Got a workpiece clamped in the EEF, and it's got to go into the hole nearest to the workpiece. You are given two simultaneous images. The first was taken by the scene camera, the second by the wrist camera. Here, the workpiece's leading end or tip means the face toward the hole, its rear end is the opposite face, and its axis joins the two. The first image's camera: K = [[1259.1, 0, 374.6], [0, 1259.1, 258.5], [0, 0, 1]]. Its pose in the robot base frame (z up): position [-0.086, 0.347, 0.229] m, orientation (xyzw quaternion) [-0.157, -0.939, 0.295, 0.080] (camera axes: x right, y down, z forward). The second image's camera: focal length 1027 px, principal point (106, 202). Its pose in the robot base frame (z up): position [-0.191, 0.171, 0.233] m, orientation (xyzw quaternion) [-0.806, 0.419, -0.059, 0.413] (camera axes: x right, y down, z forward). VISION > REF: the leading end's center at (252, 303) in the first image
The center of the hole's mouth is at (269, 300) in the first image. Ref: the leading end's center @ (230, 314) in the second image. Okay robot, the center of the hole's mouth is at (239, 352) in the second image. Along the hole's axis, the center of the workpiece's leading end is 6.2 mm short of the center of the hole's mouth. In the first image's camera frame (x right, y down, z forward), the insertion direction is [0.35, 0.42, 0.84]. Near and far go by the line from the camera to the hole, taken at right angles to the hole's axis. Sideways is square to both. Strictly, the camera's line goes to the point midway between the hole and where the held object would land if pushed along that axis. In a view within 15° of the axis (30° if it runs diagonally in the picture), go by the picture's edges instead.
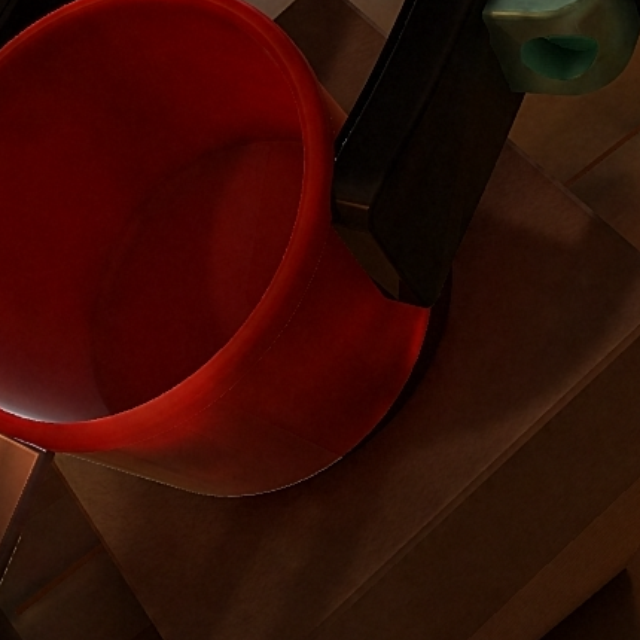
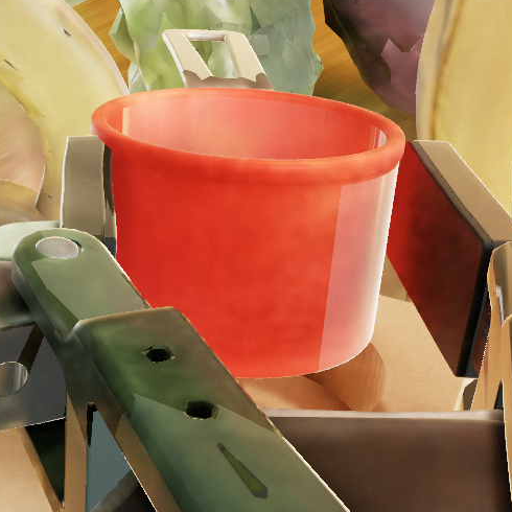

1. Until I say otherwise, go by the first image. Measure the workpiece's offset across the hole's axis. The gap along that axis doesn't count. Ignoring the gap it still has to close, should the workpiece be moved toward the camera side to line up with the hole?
No
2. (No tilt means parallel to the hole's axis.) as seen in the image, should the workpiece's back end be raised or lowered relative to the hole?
it should be raised.
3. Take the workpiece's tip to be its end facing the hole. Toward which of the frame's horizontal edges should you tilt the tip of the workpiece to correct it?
Toward the bottom edge
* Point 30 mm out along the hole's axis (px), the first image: (156, 197)
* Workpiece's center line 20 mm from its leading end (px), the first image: (172, 250)
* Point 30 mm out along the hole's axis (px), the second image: (258, 197)
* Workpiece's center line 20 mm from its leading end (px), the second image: (238, 207)
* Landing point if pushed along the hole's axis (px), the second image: (227, 344)
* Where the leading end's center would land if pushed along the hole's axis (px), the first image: (273, 322)
